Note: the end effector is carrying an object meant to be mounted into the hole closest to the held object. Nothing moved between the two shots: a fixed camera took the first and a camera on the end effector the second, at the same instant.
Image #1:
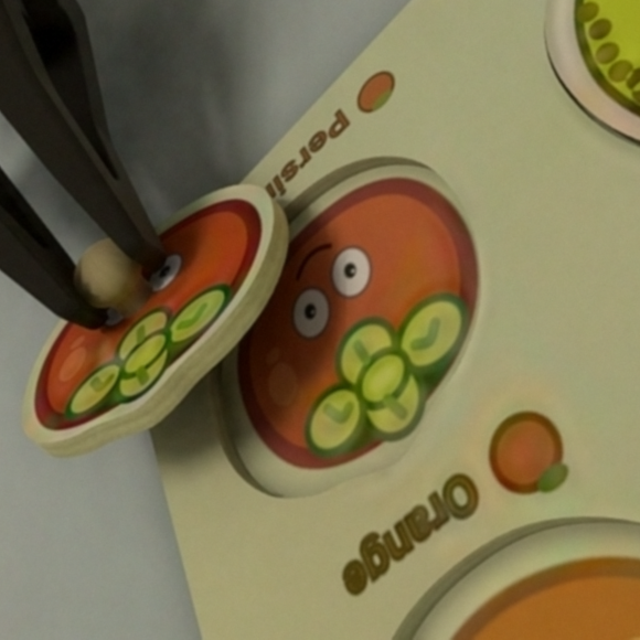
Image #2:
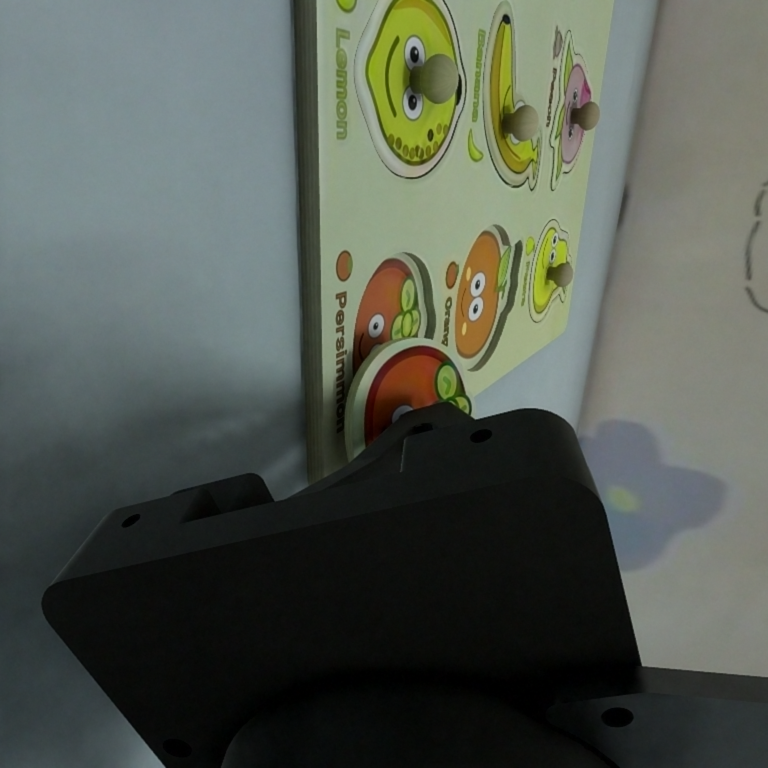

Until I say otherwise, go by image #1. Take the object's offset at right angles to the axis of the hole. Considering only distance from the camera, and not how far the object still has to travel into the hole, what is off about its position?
It is too far from the camera
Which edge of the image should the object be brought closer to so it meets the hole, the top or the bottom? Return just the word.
top
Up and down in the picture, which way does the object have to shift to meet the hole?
Up
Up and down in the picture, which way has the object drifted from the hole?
Down
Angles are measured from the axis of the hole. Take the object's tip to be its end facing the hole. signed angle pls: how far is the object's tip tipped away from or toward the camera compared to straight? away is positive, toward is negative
-10°
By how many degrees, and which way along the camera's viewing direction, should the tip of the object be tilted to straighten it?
10° away from the camera
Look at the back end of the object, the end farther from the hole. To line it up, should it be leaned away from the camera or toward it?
Toward it
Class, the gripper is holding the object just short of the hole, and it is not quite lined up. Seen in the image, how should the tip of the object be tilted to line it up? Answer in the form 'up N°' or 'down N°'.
up 20°
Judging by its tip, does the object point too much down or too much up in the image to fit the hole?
down
